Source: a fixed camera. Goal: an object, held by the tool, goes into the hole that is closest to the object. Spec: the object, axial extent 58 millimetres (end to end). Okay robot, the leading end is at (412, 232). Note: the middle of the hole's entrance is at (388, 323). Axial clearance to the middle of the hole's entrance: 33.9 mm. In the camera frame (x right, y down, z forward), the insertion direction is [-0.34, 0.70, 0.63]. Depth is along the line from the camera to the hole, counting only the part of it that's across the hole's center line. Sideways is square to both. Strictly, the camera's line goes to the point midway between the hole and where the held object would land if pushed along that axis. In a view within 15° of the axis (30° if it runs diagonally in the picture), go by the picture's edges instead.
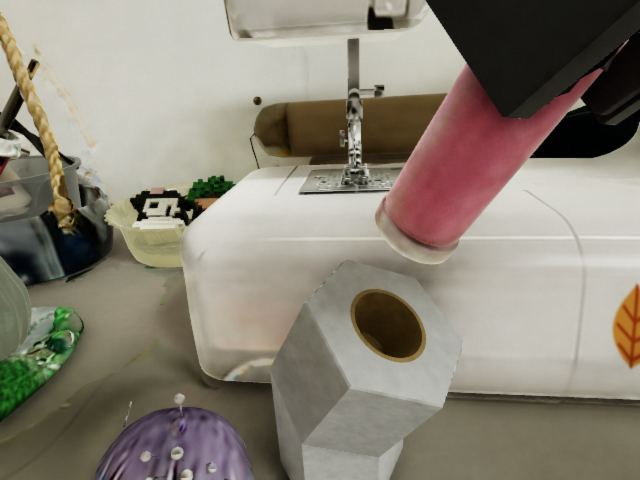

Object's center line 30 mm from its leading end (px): (489, 124)
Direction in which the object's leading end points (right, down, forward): [-0.34, 0.67, 0.66]
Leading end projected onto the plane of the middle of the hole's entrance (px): (356, 312)
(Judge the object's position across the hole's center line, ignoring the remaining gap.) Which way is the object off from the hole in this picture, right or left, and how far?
Left, 9.4 mm
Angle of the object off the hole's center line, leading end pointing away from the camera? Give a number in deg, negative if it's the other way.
2
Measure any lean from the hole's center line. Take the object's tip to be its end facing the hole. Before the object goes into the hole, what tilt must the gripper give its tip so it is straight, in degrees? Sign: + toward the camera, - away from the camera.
+2°
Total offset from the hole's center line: 10.5 mm
